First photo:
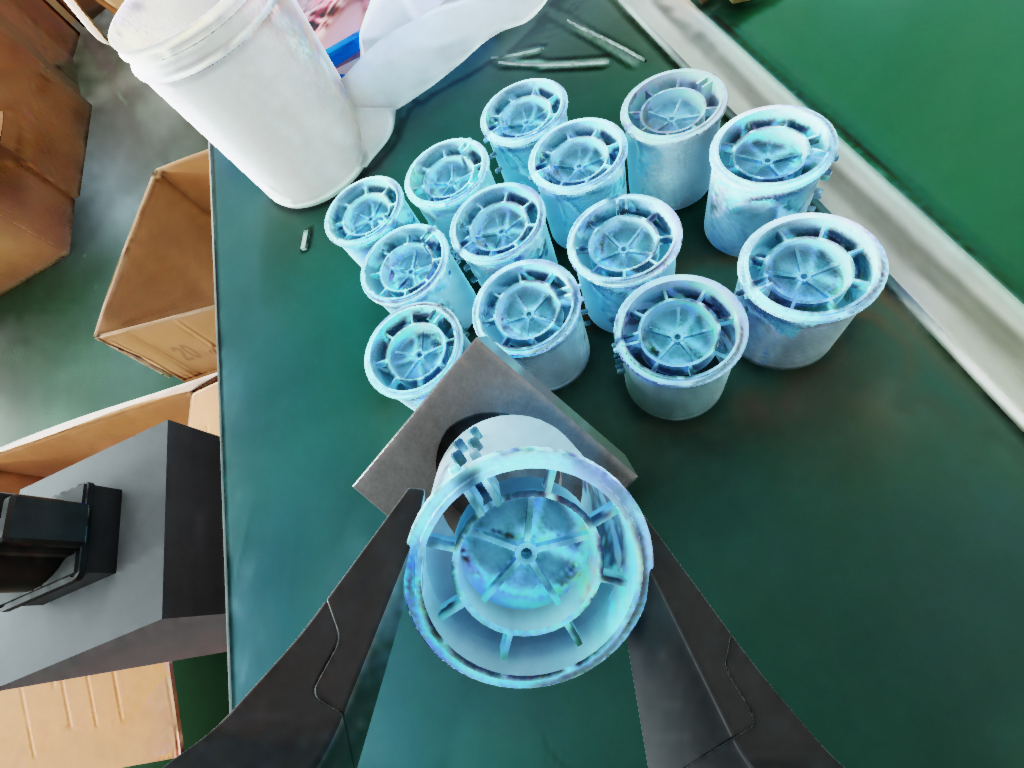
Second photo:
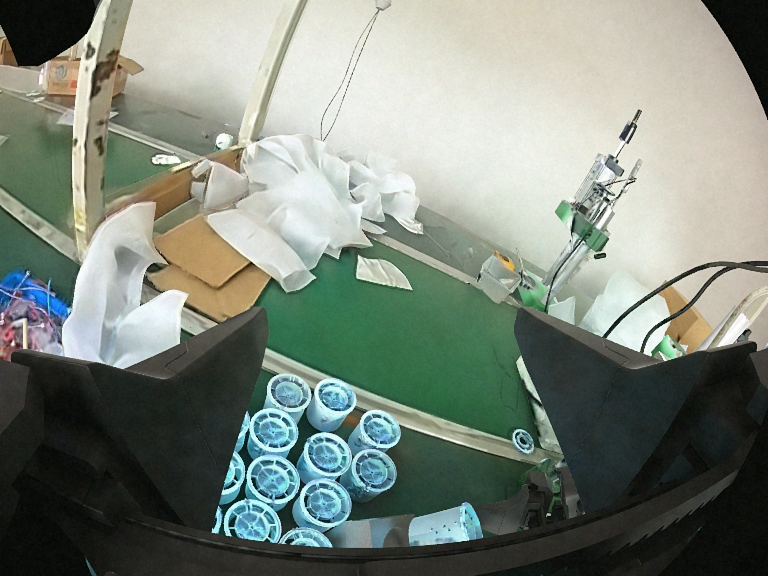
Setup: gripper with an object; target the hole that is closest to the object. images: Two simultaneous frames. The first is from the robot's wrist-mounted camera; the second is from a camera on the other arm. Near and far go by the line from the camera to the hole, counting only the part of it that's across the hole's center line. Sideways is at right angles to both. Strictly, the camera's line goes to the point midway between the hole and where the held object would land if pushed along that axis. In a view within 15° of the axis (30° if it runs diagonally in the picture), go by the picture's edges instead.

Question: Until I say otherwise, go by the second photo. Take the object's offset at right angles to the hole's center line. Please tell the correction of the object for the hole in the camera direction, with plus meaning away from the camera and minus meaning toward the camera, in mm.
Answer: -2.1 mm
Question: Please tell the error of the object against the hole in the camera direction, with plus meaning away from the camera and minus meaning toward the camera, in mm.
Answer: +2.1 mm
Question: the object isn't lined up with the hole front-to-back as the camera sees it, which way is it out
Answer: back, away from the camera
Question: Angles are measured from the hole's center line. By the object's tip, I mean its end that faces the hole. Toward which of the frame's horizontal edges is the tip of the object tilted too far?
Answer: Toward the bottom edge
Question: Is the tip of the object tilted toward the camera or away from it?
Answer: toward
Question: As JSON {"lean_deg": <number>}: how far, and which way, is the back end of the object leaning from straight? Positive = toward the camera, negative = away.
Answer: {"lean_deg": -5}
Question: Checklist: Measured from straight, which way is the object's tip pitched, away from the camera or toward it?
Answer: The tip is pitched 5° toward the camera.
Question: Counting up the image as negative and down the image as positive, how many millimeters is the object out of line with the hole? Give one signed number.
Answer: -10.5 mm
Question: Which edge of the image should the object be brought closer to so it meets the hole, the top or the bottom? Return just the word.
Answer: bottom
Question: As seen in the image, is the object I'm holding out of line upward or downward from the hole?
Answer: upward
